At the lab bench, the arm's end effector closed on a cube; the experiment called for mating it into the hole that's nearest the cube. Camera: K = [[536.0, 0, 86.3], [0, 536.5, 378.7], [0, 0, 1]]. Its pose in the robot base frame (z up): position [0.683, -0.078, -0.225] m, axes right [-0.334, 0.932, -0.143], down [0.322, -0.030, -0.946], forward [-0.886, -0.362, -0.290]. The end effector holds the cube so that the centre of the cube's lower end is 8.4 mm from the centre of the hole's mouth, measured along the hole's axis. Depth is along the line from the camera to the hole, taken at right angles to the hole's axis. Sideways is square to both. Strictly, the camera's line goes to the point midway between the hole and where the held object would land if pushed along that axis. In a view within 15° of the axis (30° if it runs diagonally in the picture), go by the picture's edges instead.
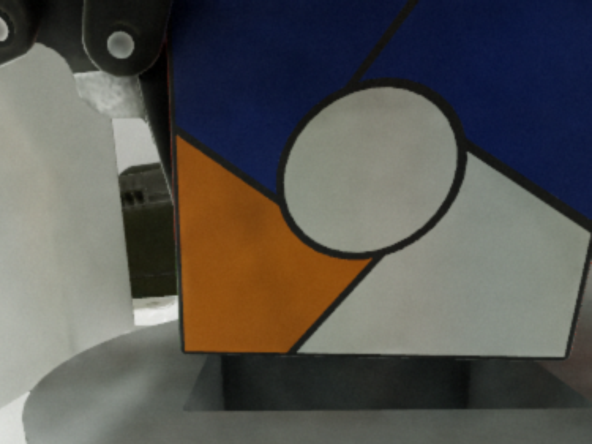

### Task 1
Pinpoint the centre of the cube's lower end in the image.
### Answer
(342, 314)

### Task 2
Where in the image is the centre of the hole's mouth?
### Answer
(347, 357)

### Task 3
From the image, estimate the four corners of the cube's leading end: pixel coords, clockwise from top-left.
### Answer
(221, 289), (469, 282), (573, 363), (178, 355)

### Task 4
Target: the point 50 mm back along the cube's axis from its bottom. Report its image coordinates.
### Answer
(360, 41)

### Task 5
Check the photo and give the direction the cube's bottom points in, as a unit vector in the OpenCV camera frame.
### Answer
[0.10, 0.93, 0.34]

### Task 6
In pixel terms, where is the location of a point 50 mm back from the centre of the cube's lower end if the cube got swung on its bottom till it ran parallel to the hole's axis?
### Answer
(340, 47)

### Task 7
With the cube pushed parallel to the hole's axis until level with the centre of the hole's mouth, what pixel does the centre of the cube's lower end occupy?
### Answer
(342, 353)

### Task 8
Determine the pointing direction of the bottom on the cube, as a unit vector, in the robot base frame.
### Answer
[-0.04, -0.06, -1.00]

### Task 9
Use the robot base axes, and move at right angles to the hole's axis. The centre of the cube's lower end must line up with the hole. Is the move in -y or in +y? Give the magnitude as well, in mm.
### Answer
+y, 1 mm

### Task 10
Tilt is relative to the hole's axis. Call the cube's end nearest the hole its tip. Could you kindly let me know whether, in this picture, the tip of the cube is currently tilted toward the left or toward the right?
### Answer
The tip is tilted toward the left.

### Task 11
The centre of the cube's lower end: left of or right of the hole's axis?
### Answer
left

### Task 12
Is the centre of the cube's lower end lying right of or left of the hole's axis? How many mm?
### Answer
left, 1 mm

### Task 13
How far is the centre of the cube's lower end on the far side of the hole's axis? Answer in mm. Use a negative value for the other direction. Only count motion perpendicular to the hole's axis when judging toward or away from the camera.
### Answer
3

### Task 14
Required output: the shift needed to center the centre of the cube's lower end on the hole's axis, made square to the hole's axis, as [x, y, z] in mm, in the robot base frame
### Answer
[3.3, 0.6, 0.0]

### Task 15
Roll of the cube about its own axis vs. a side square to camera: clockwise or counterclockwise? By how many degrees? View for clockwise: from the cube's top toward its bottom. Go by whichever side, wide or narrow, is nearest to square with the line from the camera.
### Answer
counterclockwise, 4°

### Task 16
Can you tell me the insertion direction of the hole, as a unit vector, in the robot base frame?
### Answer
[0.00, 0.00, -1.00]

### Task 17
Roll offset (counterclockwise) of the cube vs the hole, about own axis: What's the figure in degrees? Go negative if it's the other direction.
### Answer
-2

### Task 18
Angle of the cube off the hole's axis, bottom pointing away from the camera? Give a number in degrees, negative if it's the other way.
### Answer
2

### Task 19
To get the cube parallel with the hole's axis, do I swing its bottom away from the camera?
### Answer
no
